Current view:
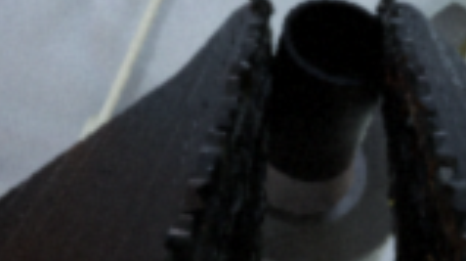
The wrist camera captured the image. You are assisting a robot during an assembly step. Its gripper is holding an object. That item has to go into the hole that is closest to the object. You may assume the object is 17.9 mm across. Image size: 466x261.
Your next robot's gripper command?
Move the object 2 mm towards the camera. Then slide it straight in.
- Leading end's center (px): (304, 140)
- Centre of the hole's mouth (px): (298, 160)
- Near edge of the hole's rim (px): (282, 209)
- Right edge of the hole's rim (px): (353, 180)
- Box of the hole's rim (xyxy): [240, 112, 355, 213]
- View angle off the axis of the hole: 36 deg
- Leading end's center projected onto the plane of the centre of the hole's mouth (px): (300, 152)
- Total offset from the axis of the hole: 2 mm
